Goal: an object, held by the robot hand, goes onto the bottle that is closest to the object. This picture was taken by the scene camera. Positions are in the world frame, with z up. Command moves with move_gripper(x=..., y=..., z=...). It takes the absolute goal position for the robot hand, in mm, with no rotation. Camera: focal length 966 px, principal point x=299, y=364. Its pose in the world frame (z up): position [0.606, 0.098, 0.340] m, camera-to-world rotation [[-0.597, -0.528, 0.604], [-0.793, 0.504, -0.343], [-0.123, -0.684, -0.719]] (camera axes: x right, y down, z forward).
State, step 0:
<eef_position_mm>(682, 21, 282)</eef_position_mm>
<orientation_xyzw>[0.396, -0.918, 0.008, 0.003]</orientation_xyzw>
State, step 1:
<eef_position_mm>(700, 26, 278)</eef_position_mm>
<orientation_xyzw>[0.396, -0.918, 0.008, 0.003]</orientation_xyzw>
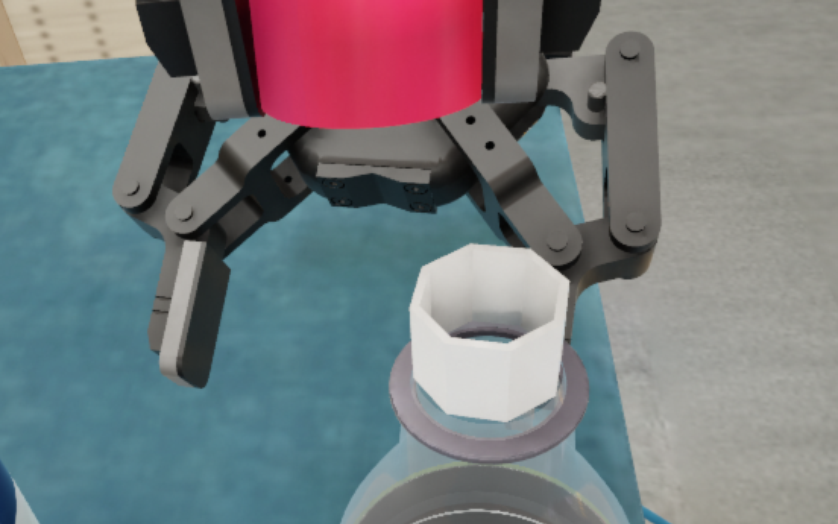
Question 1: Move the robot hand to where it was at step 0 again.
move_gripper(x=682, y=21, z=282)
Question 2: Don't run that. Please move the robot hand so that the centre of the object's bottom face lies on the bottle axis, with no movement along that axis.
move_gripper(x=686, y=17, z=278)
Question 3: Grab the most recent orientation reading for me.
[0.396, -0.918, 0.008, 0.003]
